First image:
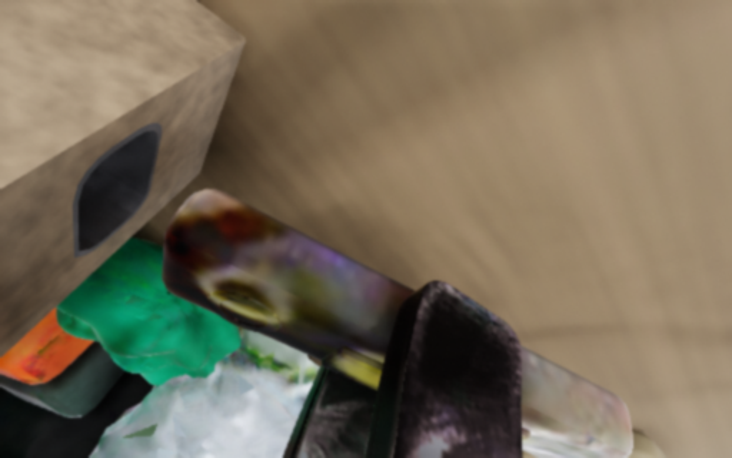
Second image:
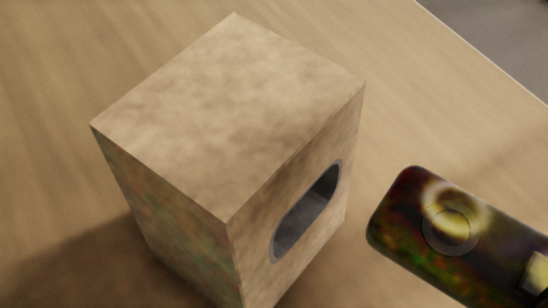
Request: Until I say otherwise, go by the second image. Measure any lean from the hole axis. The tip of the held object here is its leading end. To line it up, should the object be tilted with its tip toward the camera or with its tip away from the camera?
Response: Tilt it 6° with its tip away from the camera.
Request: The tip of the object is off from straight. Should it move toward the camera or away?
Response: away
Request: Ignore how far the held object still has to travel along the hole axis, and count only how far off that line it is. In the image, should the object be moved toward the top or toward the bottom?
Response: Bottom
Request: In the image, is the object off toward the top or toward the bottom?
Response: Top
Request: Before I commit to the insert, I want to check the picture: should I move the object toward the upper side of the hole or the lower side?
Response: Move it toward the lower side in the picture.
